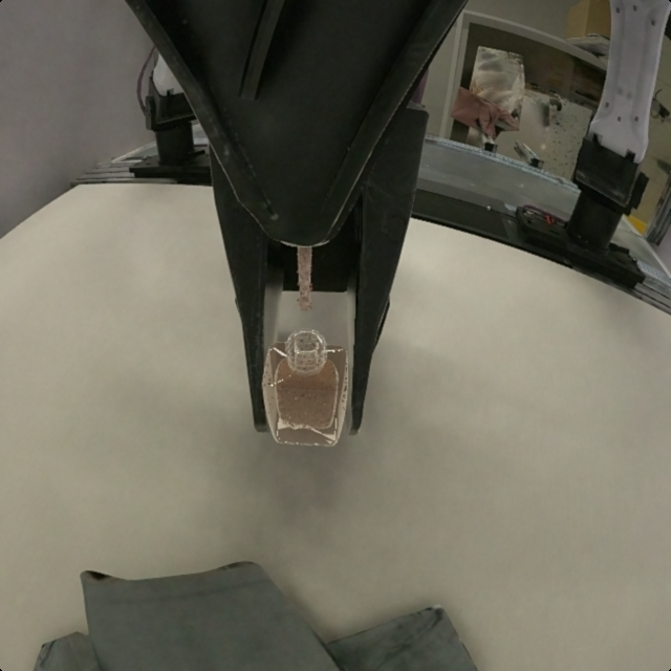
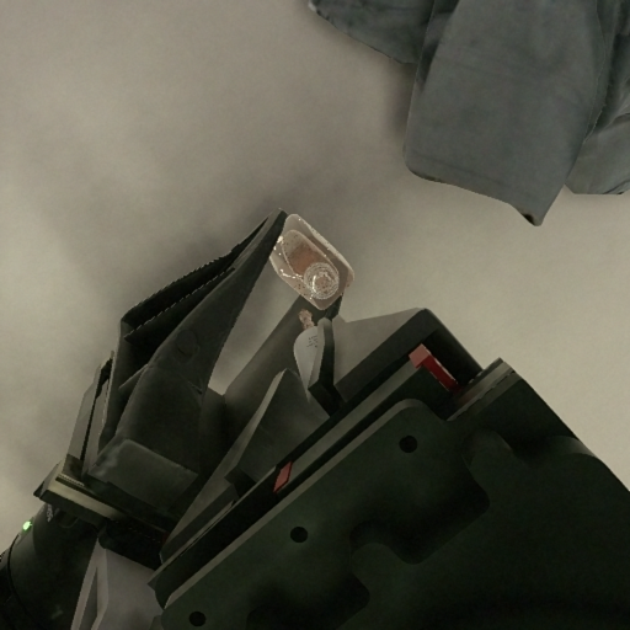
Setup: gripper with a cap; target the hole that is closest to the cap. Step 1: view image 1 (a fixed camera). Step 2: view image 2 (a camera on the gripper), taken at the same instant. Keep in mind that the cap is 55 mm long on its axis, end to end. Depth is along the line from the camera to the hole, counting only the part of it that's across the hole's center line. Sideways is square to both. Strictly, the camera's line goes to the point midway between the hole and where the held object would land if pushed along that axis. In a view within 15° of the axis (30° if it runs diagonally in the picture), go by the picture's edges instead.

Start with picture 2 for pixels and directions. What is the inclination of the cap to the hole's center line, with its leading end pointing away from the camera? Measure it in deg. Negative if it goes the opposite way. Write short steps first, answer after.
If it were straight, the cap would be seen about 26° from end-on
It's seen about 27° from end-on
Its rear end leans 27 - 26 = 1° away from the camera, so its leading end points towards the camera
Answer: -1

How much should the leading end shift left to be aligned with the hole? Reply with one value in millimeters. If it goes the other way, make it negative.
-11.0

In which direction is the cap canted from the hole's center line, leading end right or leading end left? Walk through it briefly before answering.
Leading end at (303, 312)
20 mm back along its center line: (313, 338)
If it were straight, that would be at (316, 336)
The difference has a component of 3.8 px left
At about 3.14 px/mm, that's 3.8 / 3.14 = 1.2 mm
Its rear end leans asin(1.2 / 20) = 3° that way, so its leading end points right
Answer: Right

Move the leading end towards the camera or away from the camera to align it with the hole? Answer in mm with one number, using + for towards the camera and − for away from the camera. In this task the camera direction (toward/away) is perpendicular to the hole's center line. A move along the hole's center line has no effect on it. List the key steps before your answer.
Picture 2: leading end at (303, 312), hole at (323, 284)
Picture 1: leading end at (305, 309), hole at (306, 341)
Let g be the gap along the axis, d the offset away from picture 2's camera, and s the offset to the right in picture 2
s ≈ -11.0 mm
In picture 2 it looks 3.8 mm out along the axis: 0.41 g + 0.91 d + 0.06 s = 3.8
In picture 1 it looks 9.5 mm out along the axis: 0.67 g + 0.28 d - 0.69 s = 9.5
Solving: g = 1.0 mm, d = 4.5 mm
Answer: 4.5

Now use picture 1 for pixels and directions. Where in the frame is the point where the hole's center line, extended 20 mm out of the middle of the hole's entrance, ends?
(305, 284)

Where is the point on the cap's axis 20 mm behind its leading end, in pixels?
(305, 251)

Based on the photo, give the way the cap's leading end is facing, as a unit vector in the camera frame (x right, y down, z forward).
[-0.06, 0.72, 0.69]

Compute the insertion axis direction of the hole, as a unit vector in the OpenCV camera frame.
[-0.05, 0.68, 0.73]

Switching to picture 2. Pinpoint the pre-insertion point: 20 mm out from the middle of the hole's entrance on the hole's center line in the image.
(338, 306)

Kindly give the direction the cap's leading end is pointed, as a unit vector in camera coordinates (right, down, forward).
[-0.17, -0.43, 0.89]

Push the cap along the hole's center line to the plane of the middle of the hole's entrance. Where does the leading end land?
(303, 311)

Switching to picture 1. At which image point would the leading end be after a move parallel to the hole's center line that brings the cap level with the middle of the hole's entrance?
(305, 311)
